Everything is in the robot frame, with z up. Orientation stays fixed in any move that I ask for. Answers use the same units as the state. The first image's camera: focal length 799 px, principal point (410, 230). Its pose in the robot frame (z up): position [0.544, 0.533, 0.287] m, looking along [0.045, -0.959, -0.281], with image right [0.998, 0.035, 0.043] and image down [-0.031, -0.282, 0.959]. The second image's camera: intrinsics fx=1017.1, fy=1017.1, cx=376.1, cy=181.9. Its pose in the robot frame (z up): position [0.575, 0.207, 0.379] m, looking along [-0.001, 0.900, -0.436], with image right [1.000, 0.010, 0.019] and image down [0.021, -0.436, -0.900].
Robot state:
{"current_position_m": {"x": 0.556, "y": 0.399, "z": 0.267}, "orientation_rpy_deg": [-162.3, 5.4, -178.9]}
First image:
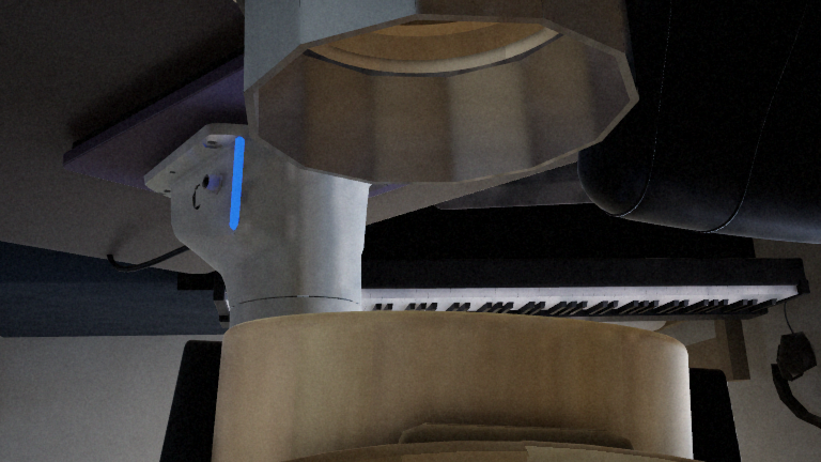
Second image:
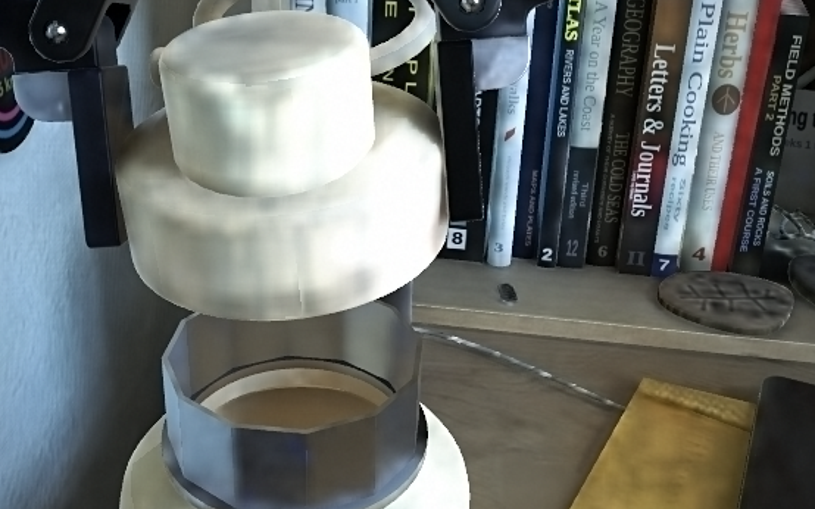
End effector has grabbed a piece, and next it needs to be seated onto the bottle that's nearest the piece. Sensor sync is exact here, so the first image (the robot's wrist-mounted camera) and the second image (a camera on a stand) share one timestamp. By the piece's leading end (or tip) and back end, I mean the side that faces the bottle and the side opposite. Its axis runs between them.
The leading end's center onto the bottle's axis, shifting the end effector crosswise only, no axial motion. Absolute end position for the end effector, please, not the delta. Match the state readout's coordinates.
{"x": 0.556, "y": 0.405, "z": 0.267}
